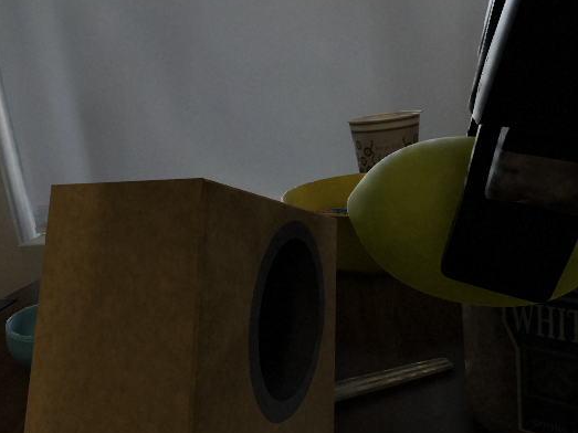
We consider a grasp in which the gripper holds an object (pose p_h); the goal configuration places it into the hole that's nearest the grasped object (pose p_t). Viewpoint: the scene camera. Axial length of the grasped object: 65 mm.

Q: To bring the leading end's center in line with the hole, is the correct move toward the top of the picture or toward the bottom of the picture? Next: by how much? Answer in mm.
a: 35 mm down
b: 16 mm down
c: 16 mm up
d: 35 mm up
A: a

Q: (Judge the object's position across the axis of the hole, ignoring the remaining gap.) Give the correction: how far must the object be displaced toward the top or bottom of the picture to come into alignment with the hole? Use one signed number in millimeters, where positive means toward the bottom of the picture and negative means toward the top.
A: +35 mm
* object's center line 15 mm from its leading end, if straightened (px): (399, 202)

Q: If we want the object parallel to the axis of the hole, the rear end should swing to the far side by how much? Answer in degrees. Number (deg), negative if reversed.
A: -7

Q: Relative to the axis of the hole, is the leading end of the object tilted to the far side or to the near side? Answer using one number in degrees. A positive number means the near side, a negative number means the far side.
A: +7

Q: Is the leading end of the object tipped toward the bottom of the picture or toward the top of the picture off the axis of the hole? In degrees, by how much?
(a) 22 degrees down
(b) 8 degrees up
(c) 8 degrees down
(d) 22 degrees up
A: b

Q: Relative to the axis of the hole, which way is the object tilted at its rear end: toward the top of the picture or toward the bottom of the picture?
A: down
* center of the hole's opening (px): (293, 316)
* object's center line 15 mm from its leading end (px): (399, 210)
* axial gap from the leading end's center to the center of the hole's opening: 16 mm
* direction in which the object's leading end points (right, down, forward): [-0.90, -0.13, 0.41]
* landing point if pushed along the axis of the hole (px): (297, 203)
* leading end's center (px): (347, 203)
